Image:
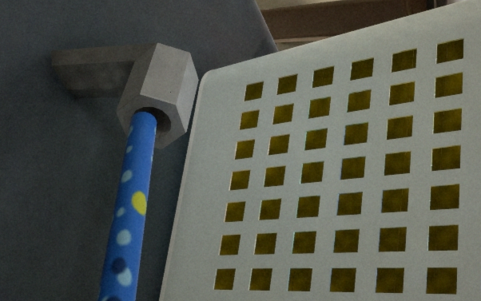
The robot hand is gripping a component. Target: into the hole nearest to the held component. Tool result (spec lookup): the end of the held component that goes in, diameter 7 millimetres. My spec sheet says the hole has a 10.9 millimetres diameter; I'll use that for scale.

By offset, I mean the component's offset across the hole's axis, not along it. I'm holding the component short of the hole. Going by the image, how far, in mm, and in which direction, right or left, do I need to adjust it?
2 mm, right
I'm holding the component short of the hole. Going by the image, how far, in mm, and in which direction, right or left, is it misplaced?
2 mm, left
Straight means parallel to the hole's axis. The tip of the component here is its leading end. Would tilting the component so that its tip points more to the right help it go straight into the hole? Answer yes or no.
yes
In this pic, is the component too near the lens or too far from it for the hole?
Too near
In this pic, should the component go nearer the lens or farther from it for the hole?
Farther
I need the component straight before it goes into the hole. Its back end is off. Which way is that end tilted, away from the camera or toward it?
Toward the camera.
